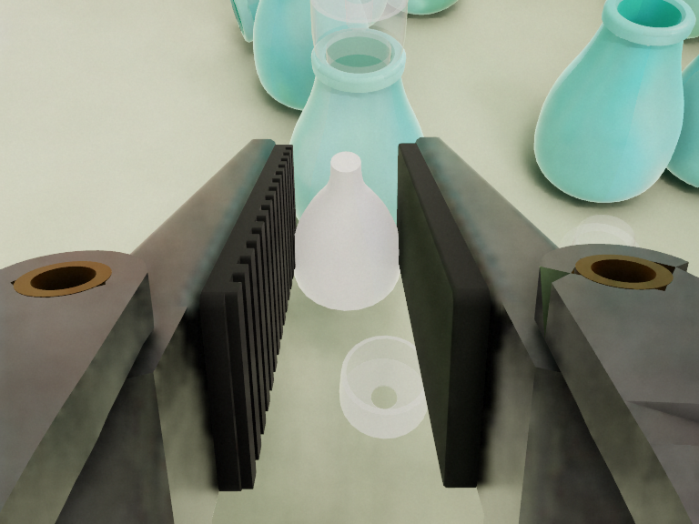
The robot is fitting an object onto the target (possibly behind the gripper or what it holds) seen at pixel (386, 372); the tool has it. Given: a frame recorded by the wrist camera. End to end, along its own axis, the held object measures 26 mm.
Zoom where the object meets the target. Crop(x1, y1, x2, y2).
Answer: crop(110, 110, 490, 490)
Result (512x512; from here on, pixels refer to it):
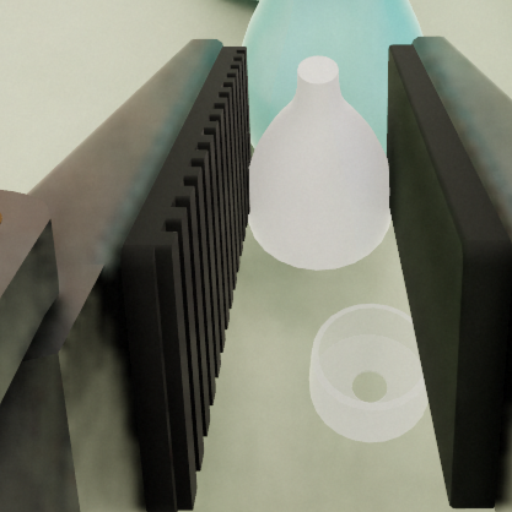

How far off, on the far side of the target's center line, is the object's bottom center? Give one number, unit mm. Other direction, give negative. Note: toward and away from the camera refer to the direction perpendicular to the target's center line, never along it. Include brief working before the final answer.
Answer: Bottom at (319, 211), target at (372, 353)
Gap along the axis ≈ 29.0 mm
Pushed straight on, it lands at (320, 323)
Its miss has a component of 27.7 px away from the camera
Scale that way ≈ 5.46 px/mm
Offset = 27.7 / 5.46 = 5.1 mm
Final answer: +5.1

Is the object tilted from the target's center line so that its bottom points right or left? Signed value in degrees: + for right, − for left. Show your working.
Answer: Bottom at (319, 211)
20 mm back along its center line: (319, 107)
If it were straight, that would be at (318, 105)
The difference has a component of 0.5 px right
At about 8.47 px/mm, that's 0.5 / 8.47 = 0.1 mm
Its upper end leans asin(0.1 / 20) = 0° that way
Final answer: 0
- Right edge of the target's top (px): (434, 356)
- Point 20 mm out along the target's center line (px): (378, 282)
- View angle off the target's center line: 30°
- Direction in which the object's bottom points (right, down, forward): [0.00, 0.62, 0.78]
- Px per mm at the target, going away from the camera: 5.6
